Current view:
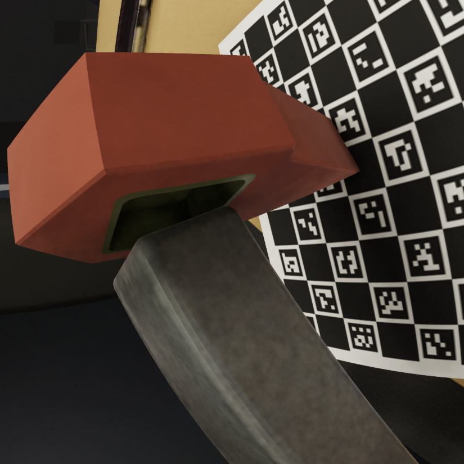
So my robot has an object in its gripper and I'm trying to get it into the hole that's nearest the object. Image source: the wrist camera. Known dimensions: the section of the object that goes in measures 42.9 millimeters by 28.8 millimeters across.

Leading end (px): [163, 245]
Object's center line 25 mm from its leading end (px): [209, 324]
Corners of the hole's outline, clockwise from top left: [124, 199], [251, 176], [194, 234], [107, 252]
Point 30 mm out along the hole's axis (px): [207, 325]
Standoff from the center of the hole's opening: 5.3 mm
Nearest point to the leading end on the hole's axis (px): [174, 240]
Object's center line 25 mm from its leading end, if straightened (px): [195, 330]
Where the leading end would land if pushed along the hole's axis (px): [157, 227]

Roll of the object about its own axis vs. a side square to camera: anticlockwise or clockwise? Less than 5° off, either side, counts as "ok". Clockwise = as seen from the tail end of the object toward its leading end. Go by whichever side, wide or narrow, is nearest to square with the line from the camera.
Clockwise

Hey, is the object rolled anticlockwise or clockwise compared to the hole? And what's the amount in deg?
Clockwise, 3°

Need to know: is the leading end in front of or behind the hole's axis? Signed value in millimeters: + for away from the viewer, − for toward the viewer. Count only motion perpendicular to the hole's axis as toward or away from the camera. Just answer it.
+3.0

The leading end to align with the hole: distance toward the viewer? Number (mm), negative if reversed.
+3.0

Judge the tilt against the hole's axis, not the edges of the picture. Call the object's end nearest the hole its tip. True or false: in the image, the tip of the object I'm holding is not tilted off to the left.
False
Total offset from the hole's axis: 4.5 mm
